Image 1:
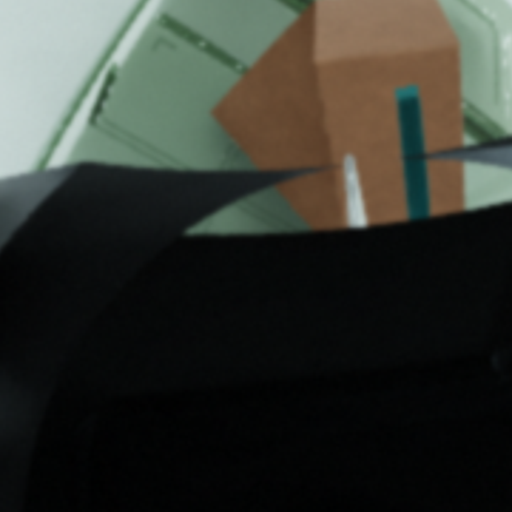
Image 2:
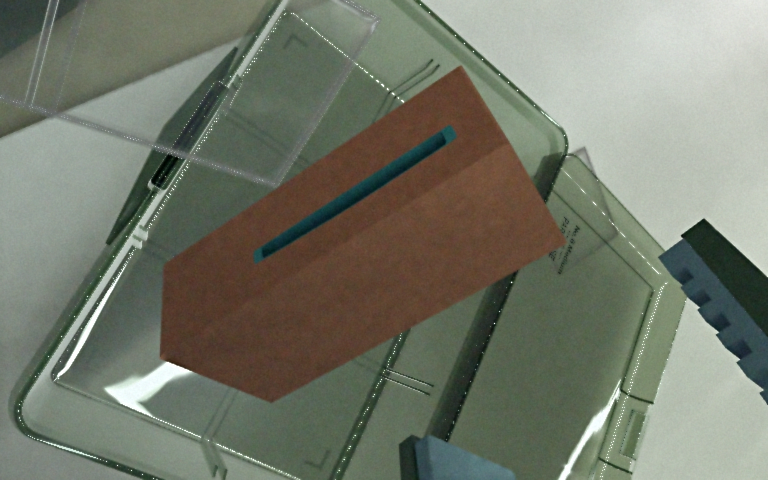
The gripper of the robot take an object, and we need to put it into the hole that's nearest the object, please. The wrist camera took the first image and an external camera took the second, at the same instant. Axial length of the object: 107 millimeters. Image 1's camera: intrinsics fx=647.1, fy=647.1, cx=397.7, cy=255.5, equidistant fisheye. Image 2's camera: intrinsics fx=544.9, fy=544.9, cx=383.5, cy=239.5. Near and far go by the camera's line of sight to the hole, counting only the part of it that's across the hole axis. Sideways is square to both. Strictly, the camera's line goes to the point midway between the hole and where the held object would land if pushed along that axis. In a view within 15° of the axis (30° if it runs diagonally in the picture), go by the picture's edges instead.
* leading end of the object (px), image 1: (360, 216)
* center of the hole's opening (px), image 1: (417, 194)
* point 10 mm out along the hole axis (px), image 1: (422, 218)
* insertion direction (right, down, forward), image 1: [-0.10, -0.65, 0.75]
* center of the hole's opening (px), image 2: (348, 199)
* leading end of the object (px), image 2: (324, 111)
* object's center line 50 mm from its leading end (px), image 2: (88, 15)
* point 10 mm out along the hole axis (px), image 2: (323, 175)
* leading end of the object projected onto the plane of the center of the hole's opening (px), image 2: (357, 148)
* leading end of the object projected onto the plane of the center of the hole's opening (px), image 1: (357, 180)
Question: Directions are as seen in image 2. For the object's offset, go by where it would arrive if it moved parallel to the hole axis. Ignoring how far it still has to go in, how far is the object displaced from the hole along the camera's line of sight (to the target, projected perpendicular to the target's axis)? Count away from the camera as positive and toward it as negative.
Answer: +12 mm
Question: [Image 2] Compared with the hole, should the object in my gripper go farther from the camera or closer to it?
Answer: It should go closer to the camera.
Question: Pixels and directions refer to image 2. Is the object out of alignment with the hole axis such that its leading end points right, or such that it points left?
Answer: right
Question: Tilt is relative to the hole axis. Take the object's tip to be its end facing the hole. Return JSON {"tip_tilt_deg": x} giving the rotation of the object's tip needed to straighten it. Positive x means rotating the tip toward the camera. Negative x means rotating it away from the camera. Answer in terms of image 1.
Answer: {"tip_tilt_deg": -24}
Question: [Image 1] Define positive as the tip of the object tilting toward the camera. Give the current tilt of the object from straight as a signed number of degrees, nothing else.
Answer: 24
